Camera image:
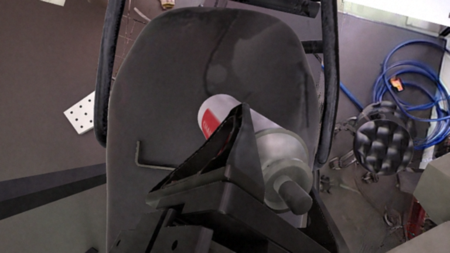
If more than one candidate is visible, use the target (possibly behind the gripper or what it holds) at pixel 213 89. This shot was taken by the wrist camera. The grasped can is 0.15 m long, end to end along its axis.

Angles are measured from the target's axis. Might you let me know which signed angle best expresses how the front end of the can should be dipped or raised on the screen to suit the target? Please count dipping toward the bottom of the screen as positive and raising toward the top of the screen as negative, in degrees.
+22.1°
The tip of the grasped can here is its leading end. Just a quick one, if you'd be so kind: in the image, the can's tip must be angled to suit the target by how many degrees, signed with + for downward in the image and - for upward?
+22.1°
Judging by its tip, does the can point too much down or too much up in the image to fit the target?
up
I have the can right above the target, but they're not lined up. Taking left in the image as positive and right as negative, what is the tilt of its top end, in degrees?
-15.7°
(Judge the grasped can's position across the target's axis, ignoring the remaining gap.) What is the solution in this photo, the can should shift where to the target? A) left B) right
A
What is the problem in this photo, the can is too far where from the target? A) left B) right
B
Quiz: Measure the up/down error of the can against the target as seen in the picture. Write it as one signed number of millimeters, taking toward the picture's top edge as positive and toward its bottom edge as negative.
-35.8 mm
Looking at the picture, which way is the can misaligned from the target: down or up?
Down
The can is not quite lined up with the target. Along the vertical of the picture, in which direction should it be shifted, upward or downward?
Upward
